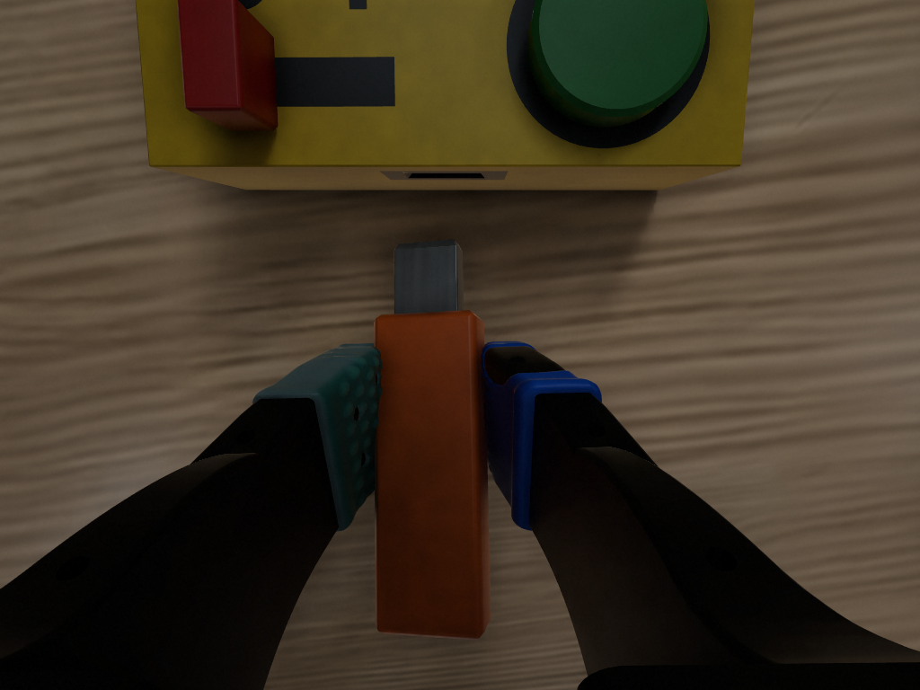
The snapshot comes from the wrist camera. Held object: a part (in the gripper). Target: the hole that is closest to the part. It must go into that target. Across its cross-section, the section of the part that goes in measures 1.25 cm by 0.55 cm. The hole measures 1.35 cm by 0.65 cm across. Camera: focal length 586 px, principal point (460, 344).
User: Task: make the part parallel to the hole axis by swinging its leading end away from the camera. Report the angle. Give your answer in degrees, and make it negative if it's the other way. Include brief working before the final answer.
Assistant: If it were straight, the part would be seen about 90° from end-on
It's seen about 75° from end-on
Its back end leans 90 - 75 = 15° toward the camera, so its leading end points away from the camera
So: -15
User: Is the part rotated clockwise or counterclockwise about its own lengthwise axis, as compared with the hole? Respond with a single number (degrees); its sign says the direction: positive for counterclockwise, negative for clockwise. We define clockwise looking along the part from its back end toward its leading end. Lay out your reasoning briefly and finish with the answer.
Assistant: Across its leading end, its midline runs from (397, 246) to (459, 241)
Matched to the hole, that would run from (396, 244) to (460, 242)
So it's rolled about 11° counterclockwise
So: 11
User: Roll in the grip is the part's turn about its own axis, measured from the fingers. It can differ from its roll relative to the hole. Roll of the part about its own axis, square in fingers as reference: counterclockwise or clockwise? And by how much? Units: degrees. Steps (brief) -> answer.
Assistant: Across its leading end, its midline runs from (397, 246) to (459, 241)
Square in the fingers, that would run from (396, 244) to (460, 242)
So it's rolled about 11° counterclockwise
So: counterclockwise, 11°
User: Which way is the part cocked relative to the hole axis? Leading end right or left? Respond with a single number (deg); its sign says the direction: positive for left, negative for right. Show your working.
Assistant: Leading end at (428, 243)
50 mm back along its center line: (432, 506)
If it were straight, that would be at (430, 486)
The difference has a component of 2.7 px right
At about 5.07 px/mm, that's 2.7 / 5.07 = 0.5 mm
Its back end leans asin(0.5 / 50) = 1° that way, so its leading end points left
So: 1
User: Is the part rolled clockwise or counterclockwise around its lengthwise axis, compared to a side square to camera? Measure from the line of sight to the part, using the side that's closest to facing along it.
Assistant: counterclockwise
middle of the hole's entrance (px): (445, 175)
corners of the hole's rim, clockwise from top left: (406, 173), (482, 173), (482, 177), (410, 177)
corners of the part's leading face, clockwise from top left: (393, 242), (456, 237), (462, 244), (402, 249)
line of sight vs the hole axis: 84°
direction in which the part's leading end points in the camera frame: [-0.02, -1.00, 0.10]
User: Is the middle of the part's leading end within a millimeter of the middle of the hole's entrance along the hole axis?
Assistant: no
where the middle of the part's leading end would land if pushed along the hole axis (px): (427, 172)
